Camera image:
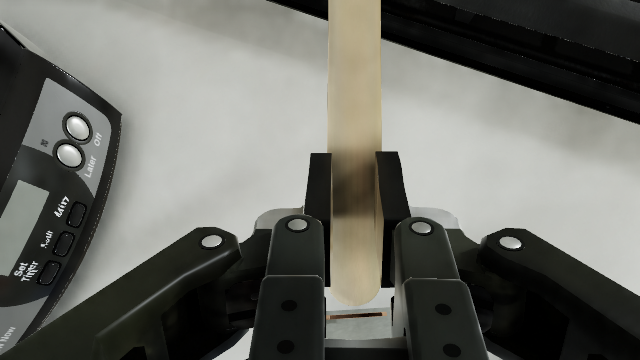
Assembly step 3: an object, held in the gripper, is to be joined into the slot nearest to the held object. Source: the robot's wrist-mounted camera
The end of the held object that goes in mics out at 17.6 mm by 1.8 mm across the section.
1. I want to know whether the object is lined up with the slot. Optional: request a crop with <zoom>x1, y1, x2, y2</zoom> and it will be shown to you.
<zoom>190, 110, 440, 360</zoom>
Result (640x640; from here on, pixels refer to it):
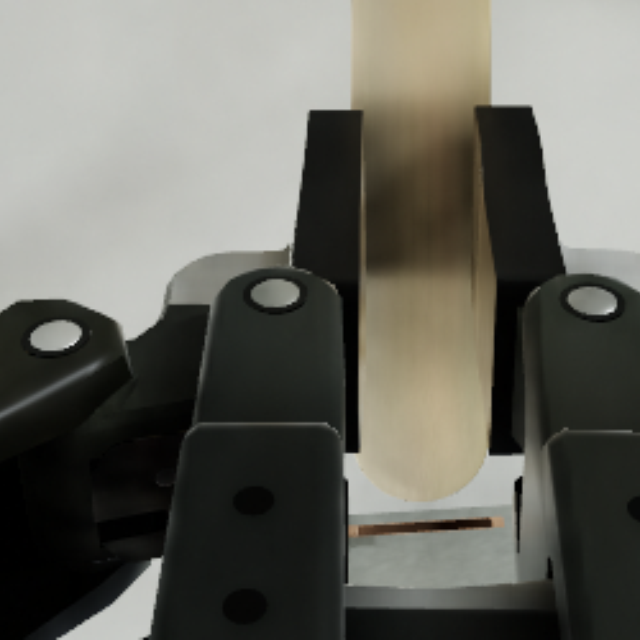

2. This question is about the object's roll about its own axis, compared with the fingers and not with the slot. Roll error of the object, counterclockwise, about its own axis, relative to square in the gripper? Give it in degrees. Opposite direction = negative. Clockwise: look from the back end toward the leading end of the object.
2

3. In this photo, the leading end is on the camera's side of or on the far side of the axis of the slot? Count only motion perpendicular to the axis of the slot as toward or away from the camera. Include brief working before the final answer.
Leading end at [420, 499], slot at [424, 526]
Gap along the axis ≈ 6.8 mm
Pushed straight in, it lands at [423, 546]
Its miss has a component of 19.5 px towards the camera
Scale that way ≈ 3.75 px/mm
Offset = 19.5 / 3.75 = 5.2 mm
Answer: camera's side

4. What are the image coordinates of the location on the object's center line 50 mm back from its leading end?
[421, 127]

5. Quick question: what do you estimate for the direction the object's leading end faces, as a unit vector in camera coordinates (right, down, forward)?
[0.01, 0.97, 0.26]

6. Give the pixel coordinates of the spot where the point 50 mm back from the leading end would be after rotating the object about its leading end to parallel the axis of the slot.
[391, 127]

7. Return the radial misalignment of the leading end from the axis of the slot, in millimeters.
5.2 mm
